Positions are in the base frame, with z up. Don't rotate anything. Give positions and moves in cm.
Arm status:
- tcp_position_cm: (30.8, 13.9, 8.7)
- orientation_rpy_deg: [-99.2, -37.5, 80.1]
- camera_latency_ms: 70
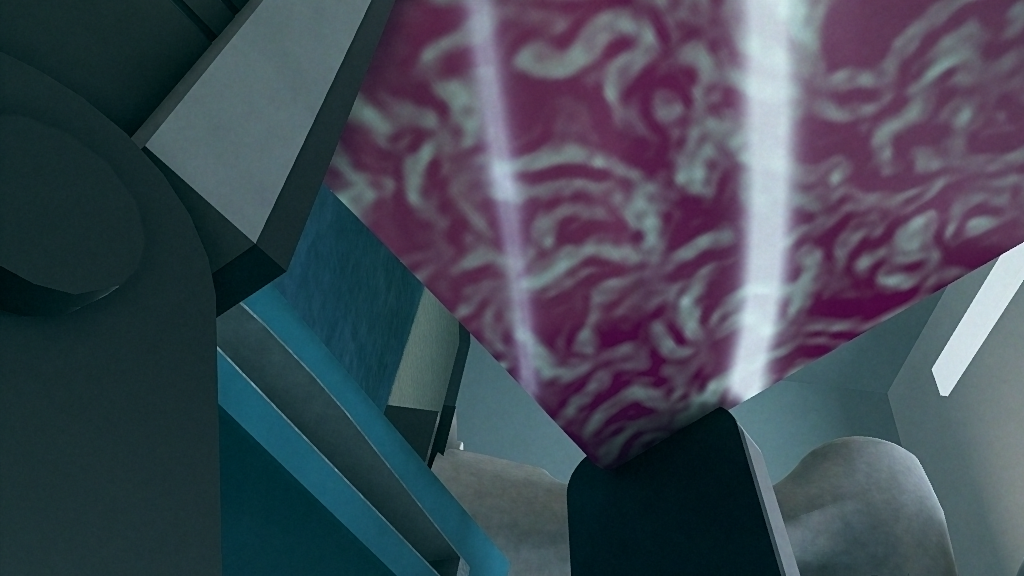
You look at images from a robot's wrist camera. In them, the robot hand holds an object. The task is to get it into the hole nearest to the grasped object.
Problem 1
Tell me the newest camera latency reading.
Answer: 70 ms
